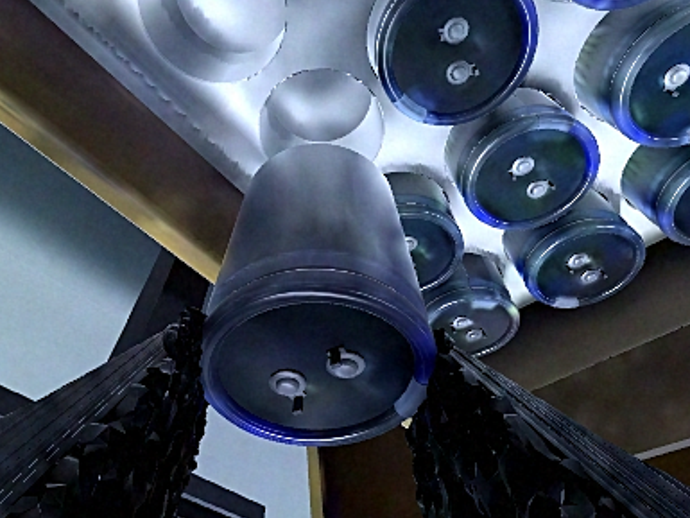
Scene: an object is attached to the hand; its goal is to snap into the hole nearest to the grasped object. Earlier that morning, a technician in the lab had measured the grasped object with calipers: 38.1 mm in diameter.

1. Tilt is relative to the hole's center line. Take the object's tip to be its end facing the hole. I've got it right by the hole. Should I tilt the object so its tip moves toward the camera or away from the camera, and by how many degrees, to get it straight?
Tip toward the camera, 4°

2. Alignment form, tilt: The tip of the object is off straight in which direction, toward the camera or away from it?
The tip is off straight by 4° away from the camera.

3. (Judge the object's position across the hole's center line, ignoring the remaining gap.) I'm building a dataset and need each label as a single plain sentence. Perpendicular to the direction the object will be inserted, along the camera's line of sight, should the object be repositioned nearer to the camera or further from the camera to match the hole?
It should be repositioned nearer to the camera.

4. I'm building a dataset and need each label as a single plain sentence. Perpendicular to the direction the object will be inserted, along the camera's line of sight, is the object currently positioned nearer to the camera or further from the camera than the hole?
It is positioned further from the camera.
